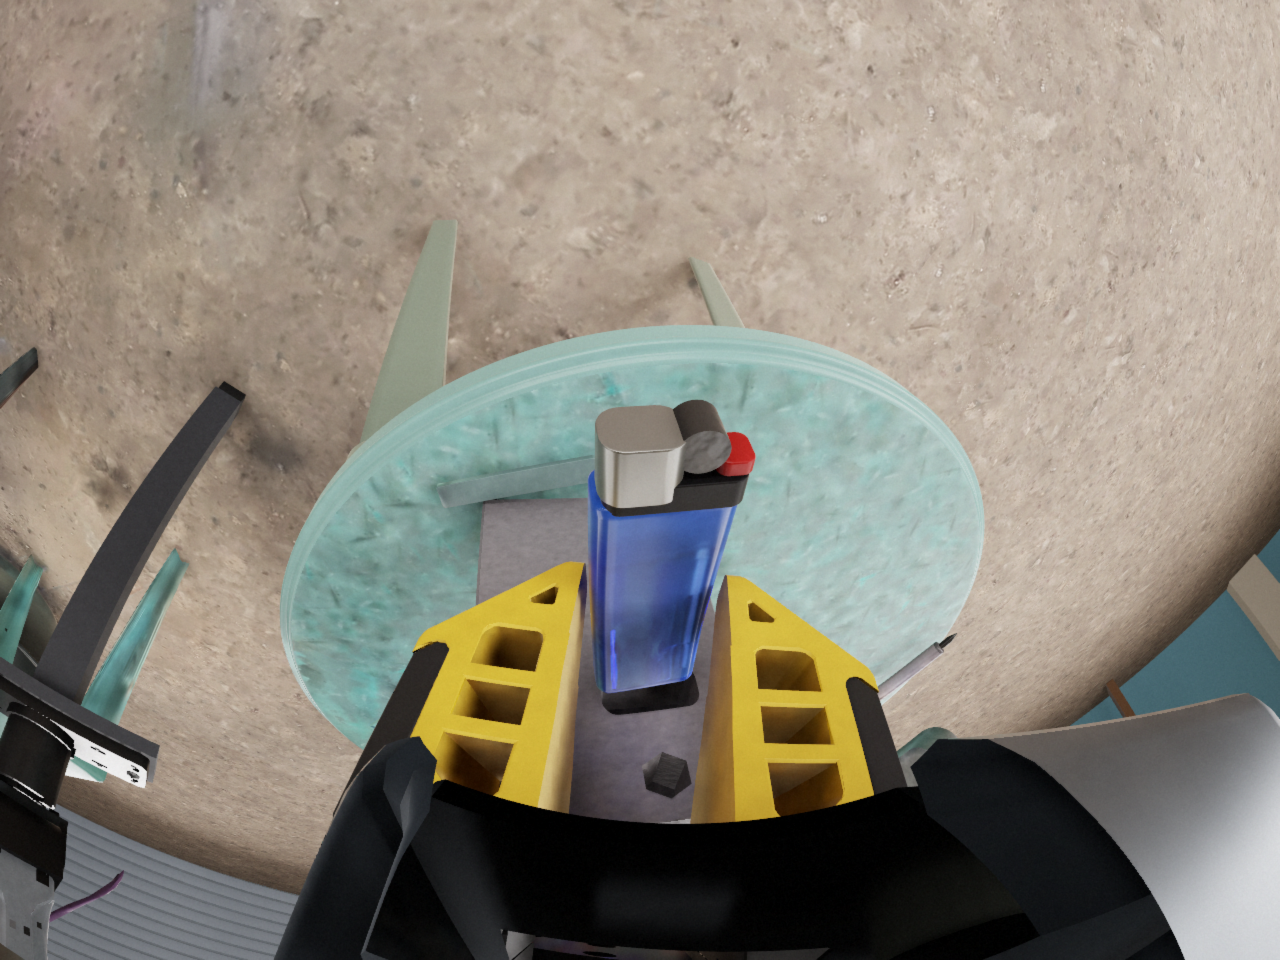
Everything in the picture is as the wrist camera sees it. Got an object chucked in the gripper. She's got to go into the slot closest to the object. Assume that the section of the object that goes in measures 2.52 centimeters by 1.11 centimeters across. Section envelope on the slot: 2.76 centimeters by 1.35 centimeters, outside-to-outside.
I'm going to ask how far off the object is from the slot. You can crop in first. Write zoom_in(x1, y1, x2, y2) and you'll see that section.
zoom_in(410, 300, 870, 760)
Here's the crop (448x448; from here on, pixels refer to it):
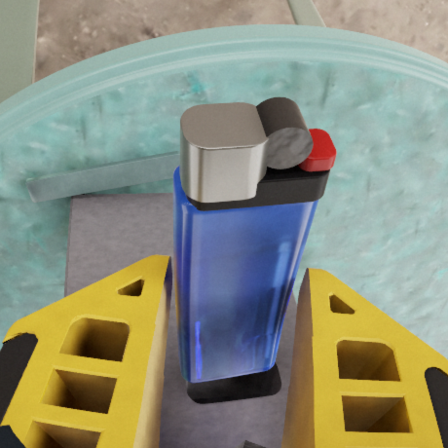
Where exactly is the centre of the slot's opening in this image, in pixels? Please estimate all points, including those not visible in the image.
(233, 380)
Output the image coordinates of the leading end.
(226, 360)
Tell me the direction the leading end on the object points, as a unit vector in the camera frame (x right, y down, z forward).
[-0.06, 0.71, 0.70]
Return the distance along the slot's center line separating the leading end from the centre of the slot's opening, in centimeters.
1.51 cm
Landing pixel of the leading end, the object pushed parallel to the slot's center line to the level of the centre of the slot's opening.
(221, 389)
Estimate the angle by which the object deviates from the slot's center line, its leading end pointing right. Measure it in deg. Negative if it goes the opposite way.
+0.8
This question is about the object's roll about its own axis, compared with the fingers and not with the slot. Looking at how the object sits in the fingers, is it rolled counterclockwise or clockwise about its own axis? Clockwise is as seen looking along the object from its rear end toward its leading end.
counterclockwise
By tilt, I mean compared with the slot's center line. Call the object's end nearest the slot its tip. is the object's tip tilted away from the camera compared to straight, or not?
yes
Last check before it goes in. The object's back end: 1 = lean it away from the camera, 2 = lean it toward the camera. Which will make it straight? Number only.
1
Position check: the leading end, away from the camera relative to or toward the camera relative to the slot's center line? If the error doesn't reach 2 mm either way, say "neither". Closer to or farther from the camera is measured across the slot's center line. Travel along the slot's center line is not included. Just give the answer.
toward
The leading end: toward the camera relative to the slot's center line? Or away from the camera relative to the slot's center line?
toward
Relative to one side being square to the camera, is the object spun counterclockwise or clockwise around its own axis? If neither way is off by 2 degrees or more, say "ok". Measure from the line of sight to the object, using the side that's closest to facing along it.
counterclockwise
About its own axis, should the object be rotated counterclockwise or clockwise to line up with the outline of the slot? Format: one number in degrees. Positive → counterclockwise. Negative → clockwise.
-1.3
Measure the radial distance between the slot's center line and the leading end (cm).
0.46 cm
